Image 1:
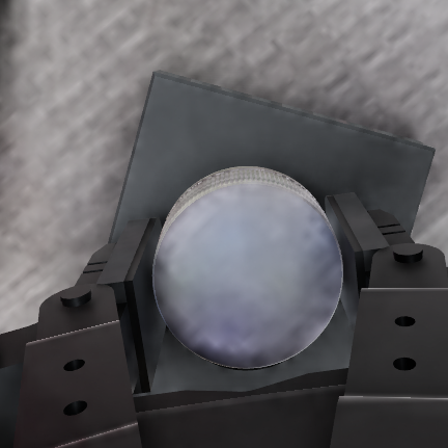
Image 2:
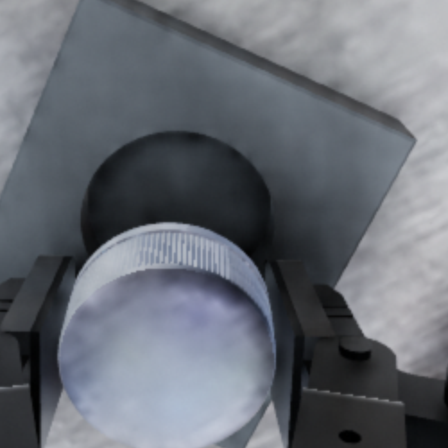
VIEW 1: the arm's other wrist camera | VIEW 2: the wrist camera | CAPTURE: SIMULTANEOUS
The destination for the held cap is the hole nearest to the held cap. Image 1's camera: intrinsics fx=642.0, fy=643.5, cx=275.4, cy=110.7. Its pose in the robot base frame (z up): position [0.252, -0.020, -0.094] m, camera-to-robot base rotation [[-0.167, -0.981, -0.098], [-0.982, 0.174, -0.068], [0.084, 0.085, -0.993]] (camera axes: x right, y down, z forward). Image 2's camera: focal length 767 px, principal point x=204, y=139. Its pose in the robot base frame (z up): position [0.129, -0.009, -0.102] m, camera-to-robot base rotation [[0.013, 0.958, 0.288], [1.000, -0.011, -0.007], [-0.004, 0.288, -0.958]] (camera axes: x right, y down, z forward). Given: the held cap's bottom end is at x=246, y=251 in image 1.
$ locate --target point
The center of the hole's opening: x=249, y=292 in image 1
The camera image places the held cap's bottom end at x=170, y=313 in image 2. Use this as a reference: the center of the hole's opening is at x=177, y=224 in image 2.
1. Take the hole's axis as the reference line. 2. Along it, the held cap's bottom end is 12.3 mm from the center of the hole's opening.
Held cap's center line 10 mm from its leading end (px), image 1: x=247, y=265
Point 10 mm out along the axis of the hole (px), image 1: x=251, y=307
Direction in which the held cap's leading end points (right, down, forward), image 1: [-0.07, -0.07, 0.99]
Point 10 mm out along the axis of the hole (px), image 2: x=175, y=244
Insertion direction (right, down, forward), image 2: [0.00, -0.29, 0.96]
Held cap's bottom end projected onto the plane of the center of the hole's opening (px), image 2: x=172, y=285
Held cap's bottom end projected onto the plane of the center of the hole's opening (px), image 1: x=244, y=237
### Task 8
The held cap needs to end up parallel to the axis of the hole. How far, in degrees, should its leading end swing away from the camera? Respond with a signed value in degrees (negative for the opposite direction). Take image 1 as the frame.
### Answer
-1
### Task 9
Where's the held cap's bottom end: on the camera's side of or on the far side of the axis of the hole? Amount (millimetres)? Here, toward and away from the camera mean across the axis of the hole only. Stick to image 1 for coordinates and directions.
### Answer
14.2 mm to the camera's side
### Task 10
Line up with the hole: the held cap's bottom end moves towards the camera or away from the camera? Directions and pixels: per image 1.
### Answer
Away
